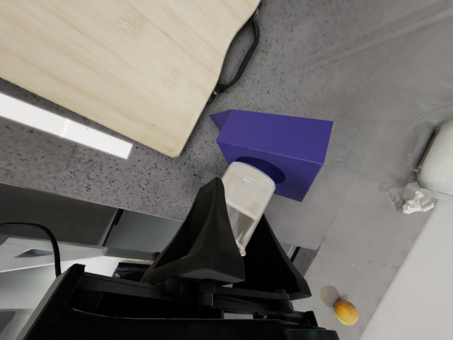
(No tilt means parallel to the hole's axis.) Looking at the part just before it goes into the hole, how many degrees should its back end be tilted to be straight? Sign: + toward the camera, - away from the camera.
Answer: +7°

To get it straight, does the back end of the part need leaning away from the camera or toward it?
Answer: Toward the camera

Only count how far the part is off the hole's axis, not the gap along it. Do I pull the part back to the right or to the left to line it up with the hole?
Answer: right

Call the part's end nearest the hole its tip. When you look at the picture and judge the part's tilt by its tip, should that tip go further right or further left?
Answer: The tip should go further left.

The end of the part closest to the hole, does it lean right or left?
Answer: It leans right.

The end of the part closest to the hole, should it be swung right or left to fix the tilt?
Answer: It should be swung left.
